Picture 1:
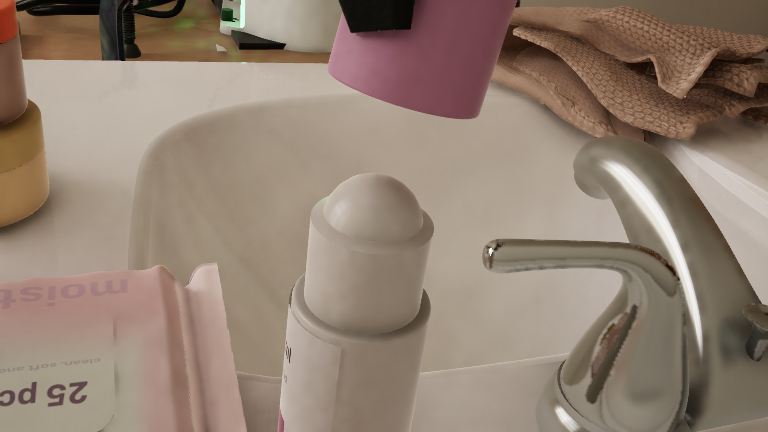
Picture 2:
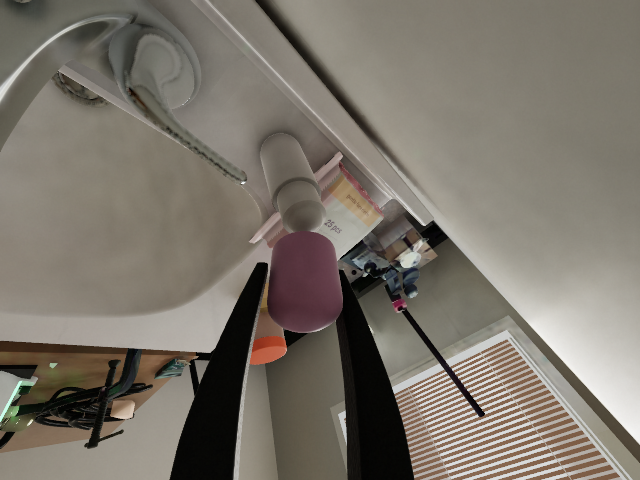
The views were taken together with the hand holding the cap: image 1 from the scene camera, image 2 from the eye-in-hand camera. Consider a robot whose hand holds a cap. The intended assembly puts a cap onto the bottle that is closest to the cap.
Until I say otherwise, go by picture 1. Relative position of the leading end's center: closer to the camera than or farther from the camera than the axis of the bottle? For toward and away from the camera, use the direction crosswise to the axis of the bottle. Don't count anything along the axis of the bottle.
farther
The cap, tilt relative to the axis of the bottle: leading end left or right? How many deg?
9° left
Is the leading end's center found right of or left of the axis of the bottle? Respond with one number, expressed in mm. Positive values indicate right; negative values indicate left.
2.9
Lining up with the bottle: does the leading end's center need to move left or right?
left
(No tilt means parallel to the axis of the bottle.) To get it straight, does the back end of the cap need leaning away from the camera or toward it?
Toward the camera
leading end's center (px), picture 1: (403, 91)
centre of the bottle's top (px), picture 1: (378, 179)
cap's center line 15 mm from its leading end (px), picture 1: (422, 27)
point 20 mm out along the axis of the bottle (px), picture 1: (389, 99)
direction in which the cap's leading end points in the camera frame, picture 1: [-0.28, 0.90, 0.34]
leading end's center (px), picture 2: (304, 255)
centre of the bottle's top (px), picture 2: (308, 230)
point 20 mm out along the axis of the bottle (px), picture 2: (317, 252)
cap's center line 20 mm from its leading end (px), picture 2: (304, 282)
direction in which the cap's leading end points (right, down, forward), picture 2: [-0.07, -0.66, 0.75]
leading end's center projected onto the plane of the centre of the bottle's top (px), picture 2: (296, 232)
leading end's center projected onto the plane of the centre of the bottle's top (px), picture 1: (392, 167)
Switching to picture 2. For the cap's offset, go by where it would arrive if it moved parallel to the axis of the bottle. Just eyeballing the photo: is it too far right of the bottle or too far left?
It's too far left.
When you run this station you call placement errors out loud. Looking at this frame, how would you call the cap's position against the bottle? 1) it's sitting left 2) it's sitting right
1
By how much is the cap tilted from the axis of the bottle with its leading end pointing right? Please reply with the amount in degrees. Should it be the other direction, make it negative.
11
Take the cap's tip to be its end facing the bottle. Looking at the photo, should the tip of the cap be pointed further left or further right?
It should be pointed further left.
